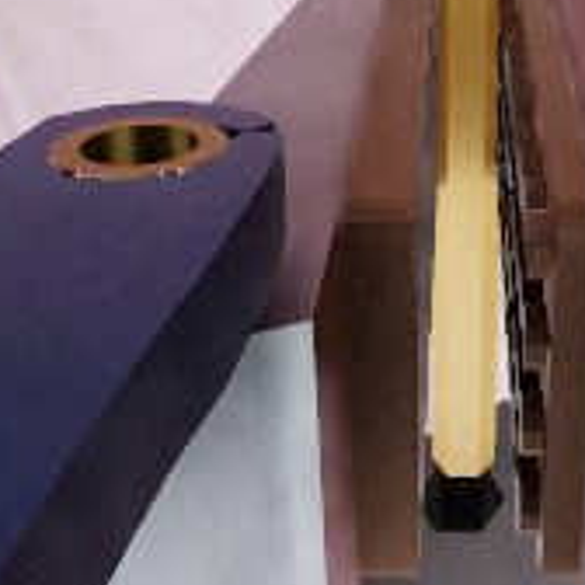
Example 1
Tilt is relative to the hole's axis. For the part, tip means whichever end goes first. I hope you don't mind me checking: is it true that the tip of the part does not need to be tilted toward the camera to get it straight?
Yes
